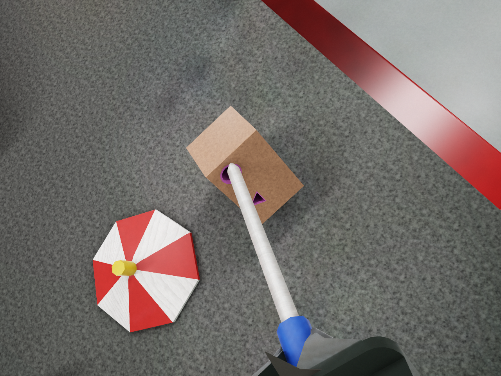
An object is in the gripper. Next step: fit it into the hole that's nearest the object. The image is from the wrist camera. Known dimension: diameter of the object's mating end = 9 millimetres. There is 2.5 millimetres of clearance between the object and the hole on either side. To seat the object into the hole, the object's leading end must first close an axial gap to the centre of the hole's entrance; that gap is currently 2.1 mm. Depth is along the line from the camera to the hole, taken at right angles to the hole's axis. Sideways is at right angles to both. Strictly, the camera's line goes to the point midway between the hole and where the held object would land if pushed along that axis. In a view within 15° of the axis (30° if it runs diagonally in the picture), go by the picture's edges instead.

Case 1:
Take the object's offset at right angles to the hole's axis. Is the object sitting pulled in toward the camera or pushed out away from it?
Pulled in toward the camera, 7.7 mm.
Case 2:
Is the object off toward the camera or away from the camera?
toward the camera
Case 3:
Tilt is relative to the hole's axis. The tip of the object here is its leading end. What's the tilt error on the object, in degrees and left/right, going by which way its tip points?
11° right
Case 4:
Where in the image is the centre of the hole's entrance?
(231, 173)
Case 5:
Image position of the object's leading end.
(231, 165)
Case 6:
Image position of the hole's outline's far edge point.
(235, 179)
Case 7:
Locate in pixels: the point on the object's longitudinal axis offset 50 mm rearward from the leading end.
(248, 210)
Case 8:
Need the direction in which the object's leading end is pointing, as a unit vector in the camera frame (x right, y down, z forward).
[-0.25, -0.61, 0.75]
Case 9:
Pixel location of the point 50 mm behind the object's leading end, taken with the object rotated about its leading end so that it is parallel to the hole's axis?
(260, 201)
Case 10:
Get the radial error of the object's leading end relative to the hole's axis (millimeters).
8.7 mm
